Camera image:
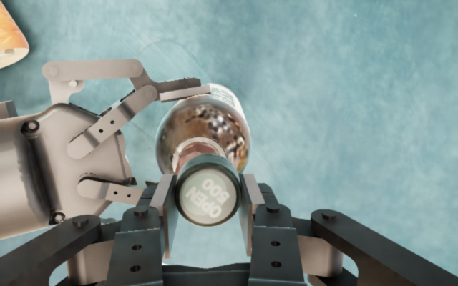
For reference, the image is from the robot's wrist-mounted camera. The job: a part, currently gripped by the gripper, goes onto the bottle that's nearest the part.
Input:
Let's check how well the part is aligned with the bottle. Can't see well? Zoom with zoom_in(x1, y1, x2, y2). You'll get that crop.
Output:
zoom_in(170, 110, 280, 220)
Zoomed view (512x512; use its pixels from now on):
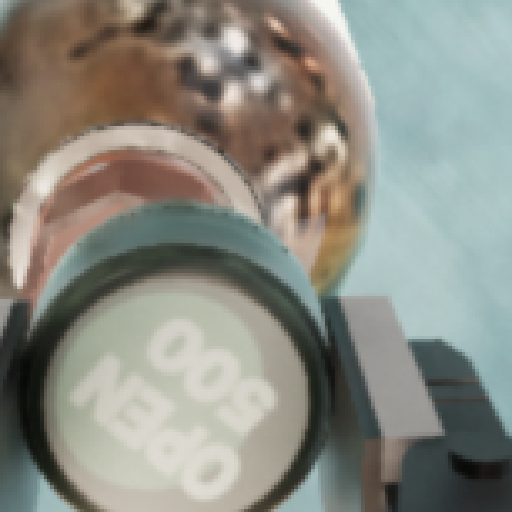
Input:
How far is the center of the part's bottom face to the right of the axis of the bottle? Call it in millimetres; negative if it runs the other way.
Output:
6.0
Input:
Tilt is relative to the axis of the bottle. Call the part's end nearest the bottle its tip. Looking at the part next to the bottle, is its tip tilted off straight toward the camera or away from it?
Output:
Its tip is tilted off away from the camera.
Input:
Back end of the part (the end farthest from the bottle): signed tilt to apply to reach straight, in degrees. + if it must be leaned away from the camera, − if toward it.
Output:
2°
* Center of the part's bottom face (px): (179, 337)
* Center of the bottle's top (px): (128, 296)
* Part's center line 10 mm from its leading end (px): (178, 370)
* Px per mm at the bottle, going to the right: 9.0
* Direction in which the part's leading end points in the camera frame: [-0.05, -0.21, 0.98]
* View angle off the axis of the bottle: 20°
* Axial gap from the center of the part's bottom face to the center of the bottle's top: 13.0 mm
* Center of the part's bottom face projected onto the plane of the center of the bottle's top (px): (183, 295)
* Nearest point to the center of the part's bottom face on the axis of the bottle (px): (120, 337)
